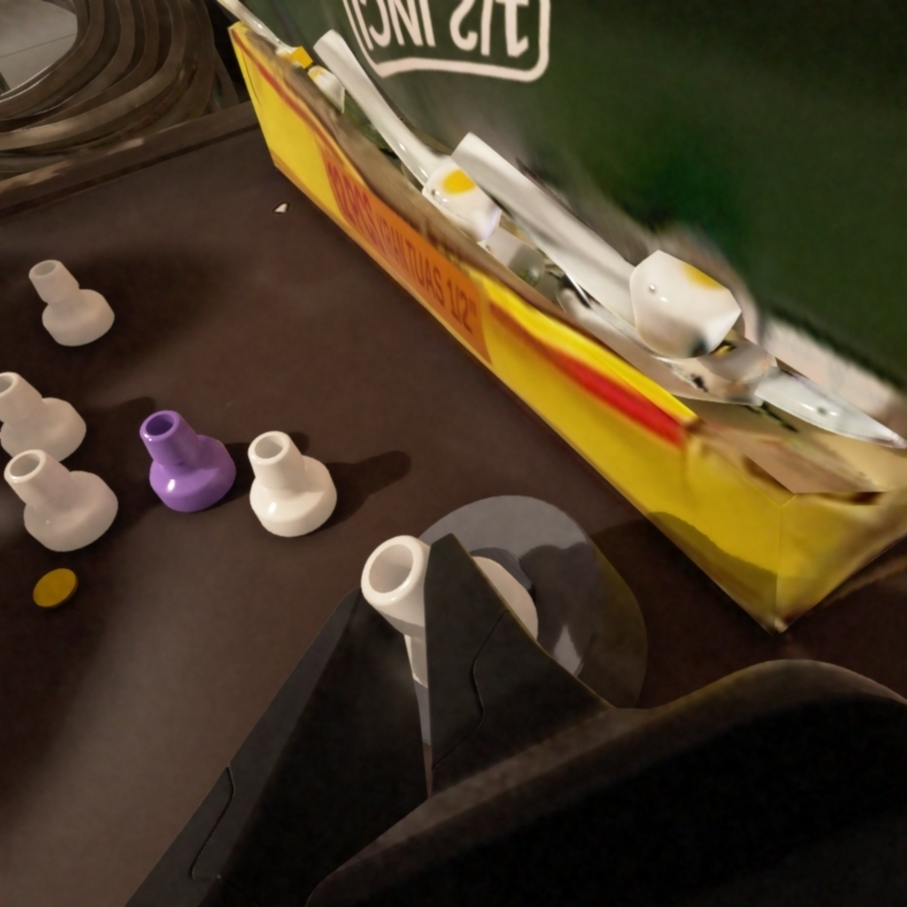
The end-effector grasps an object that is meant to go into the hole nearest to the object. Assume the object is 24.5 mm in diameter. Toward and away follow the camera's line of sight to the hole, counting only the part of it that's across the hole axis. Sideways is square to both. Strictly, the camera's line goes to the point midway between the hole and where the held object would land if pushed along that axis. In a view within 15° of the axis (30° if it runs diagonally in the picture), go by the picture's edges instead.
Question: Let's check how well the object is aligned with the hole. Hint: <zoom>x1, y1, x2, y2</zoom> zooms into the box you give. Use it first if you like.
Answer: <zoom>270, 470, 690, 890</zoom>
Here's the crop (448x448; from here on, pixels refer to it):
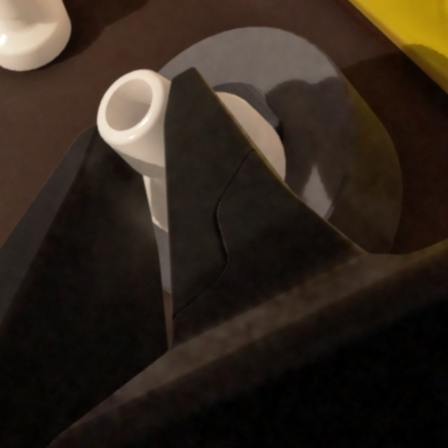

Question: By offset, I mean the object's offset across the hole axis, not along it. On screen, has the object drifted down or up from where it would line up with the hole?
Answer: Down

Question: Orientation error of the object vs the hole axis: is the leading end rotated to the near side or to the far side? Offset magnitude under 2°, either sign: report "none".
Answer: none

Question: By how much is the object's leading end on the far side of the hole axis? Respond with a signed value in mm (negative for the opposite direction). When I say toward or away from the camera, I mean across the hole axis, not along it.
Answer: -7.3

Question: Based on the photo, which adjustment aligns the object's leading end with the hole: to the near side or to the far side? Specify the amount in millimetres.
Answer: 7.3 mm to the far side

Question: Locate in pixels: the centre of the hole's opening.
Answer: (218, 145)

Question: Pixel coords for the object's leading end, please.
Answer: (222, 177)

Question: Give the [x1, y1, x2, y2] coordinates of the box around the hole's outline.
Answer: [159, 82, 282, 216]

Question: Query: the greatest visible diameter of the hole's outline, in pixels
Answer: 144

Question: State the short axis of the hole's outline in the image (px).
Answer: 111

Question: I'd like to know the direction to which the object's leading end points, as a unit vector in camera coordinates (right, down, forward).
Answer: [0.51, 0.56, 0.65]

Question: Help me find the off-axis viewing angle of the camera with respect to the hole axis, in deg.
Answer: 40

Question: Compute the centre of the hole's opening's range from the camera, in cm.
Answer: 13.0 cm

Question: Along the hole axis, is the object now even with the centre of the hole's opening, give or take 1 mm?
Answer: No

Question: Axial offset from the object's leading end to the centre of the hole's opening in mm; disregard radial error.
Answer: 3.0 mm

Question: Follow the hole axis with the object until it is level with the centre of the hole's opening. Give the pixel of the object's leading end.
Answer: (230, 183)

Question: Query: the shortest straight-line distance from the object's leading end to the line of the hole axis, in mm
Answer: 8.3
